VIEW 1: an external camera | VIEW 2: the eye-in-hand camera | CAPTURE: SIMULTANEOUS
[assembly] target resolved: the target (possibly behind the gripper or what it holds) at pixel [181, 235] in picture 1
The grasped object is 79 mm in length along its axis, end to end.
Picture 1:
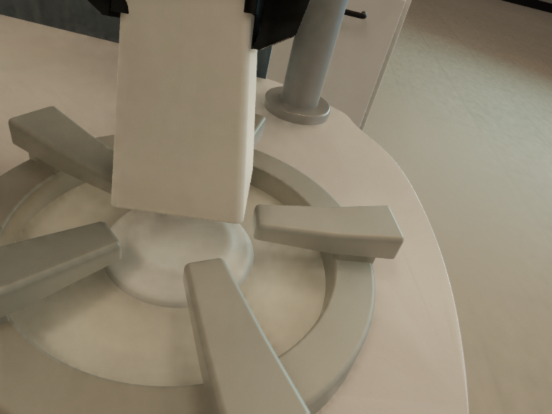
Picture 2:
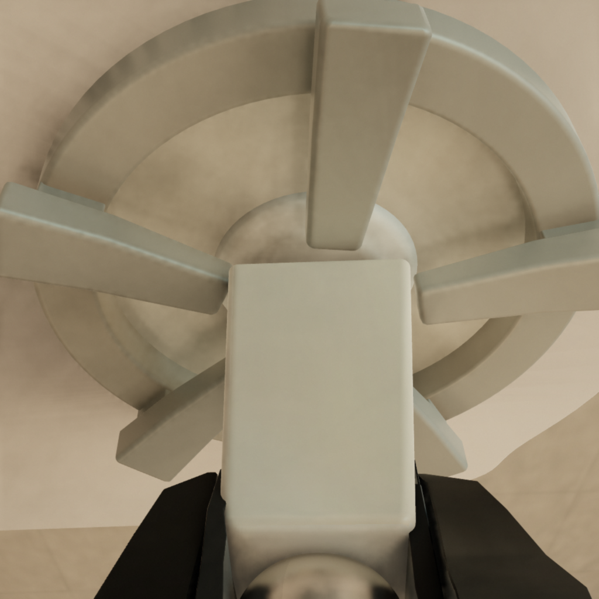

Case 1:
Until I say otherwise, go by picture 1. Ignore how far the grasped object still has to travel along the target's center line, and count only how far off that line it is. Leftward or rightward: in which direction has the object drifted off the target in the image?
Rightward
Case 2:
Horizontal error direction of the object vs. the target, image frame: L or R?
R
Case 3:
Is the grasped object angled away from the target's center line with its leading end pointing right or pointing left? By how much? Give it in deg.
Right, 2.3°
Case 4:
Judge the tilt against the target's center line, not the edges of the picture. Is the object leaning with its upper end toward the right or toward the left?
Its upper end is leaning toward the left.
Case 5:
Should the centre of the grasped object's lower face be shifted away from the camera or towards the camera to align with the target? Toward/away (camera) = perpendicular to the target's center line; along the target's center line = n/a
Towards
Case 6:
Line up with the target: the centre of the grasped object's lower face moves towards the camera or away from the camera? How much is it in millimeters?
Towards, 4.4 mm
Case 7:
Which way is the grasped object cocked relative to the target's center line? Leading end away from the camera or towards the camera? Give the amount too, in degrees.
Towards, 7.7°
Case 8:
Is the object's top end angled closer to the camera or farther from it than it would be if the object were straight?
It's angled farther from the camera.
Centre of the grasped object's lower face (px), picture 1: (190, 185)
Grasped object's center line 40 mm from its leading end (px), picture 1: (196, 50)
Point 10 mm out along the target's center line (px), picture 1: (183, 212)
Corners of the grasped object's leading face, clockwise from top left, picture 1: (148, 153), (253, 168), (242, 225), (108, 207)
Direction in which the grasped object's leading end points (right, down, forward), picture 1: [-0.14, 0.85, 0.51]
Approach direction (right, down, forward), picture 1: [-0.20, 0.77, 0.61]
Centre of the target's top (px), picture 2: (316, 290)
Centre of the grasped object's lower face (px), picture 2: (322, 330)
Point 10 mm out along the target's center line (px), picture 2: (319, 320)
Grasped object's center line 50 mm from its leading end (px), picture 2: (320, 532)
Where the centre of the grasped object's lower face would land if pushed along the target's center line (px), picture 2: (317, 275)
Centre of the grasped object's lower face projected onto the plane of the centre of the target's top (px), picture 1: (186, 226)
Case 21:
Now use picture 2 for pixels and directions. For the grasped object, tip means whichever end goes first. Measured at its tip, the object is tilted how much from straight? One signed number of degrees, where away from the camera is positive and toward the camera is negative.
+7.3°
